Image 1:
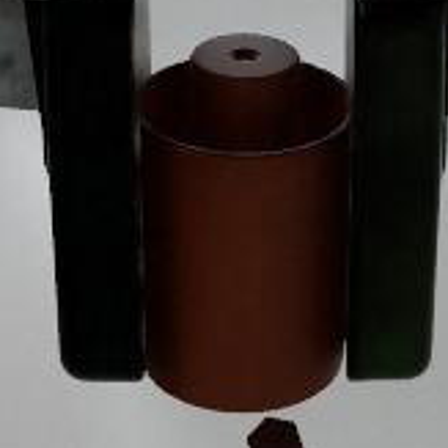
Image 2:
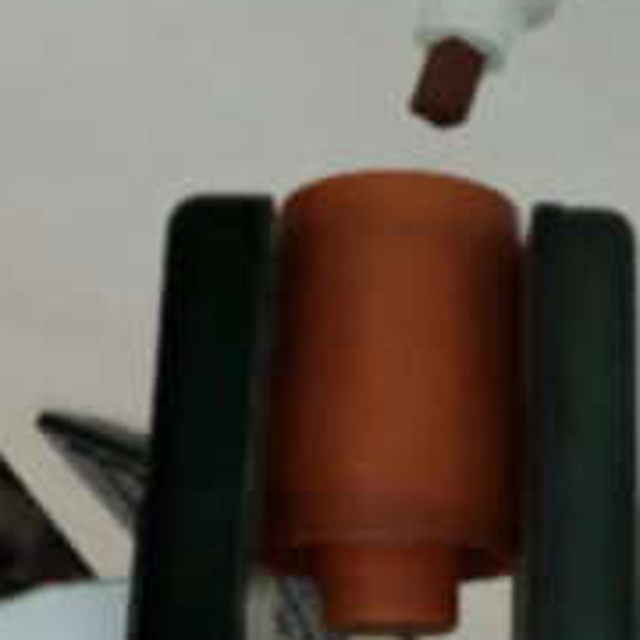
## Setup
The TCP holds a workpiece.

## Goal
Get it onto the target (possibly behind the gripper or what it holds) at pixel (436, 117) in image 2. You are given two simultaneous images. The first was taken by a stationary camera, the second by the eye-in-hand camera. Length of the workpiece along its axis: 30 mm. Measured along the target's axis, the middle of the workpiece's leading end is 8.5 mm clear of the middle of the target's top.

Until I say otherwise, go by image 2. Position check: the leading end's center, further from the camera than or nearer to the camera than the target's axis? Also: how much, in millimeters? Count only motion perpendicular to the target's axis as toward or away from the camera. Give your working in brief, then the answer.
Image 2: leading end at (400, 215), target at (436, 117)
Image 1: leading end at (242, 356), target at (270, 428)
Let g be the gap along the axis, d the offset away from image 2's camera, and s the offset to the right in image 2
s ≈ -0.2 mm
In image 2 it looks 7.8 mm out along the axis: 0.91 g + 0.42 d = 7.8
In image 1 it looks 6.9 mm out along the axis: 0.84 g - 0.52 d - 0.17 s = 6.9
Solving: g = 8.4 mm, d = 0.4 mm
Final answer: further, 0.4 mm

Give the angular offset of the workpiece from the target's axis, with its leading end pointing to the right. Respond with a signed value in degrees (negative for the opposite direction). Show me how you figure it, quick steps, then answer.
Leading end at (400, 215)
30 mm back along its center line: (389, 627)
If it were straight, that would be at (264, 607)
The difference has a component of 125.6 px to the right
At about 14.8 px/mm, that's 125.6 / 14.8 = 8.5 mm
Its rear end leans asin(8.5 / 30) = 16° that way, so its leading end points to the left
Final answer: -16
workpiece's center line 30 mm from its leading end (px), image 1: (245, 57)
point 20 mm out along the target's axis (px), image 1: (208, 247)
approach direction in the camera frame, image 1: [0.24, 0.85, 0.47]
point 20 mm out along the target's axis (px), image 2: (353, 355)
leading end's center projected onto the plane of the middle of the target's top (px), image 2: (433, 118)
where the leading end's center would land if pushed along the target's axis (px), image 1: (267, 431)
